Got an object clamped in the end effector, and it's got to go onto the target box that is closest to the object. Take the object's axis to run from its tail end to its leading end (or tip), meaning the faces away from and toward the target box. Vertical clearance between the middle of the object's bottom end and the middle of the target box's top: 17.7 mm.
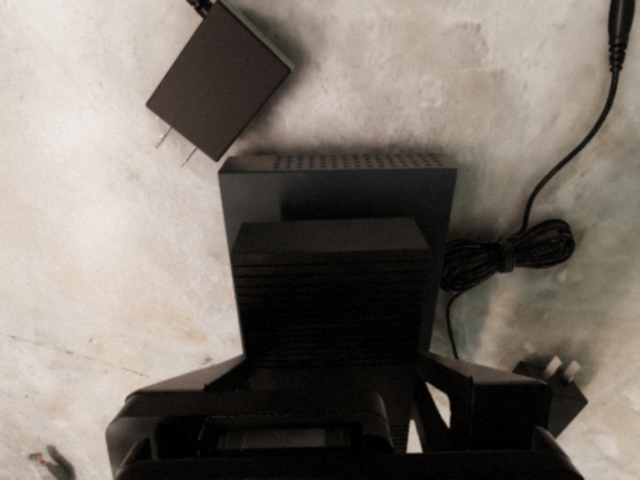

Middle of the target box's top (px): [336, 320]
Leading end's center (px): [330, 353]
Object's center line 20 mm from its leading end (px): [332, 386]
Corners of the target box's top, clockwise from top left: [216, 172], [459, 168], [418, 421], [252, 424]
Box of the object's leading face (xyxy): [242, 216, 412, 449]
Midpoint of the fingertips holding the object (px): [331, 360]
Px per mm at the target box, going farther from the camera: 1.5
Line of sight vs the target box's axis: 40 degrees
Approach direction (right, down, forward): [-0.01, -0.47, 0.88]
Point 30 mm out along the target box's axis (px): [339, 364]
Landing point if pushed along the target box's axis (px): [329, 328]

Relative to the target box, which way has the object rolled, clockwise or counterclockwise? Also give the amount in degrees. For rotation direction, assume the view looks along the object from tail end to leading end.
Counterclockwise, 1 degree

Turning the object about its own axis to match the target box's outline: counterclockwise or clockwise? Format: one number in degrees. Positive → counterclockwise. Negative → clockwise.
-1

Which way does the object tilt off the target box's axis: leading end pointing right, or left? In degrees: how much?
0 degrees

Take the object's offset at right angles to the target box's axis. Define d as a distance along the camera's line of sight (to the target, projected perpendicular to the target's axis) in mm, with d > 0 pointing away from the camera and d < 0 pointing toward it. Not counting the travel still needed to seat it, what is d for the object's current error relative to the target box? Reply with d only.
5.2

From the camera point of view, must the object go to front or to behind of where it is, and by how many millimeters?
To front, 5.2 mm

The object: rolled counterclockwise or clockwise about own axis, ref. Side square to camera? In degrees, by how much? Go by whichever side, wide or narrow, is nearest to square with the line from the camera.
Clockwise, 1 degree

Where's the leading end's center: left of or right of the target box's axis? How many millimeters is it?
Left, 3.6 mm

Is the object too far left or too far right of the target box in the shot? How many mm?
Left, 3.6 mm
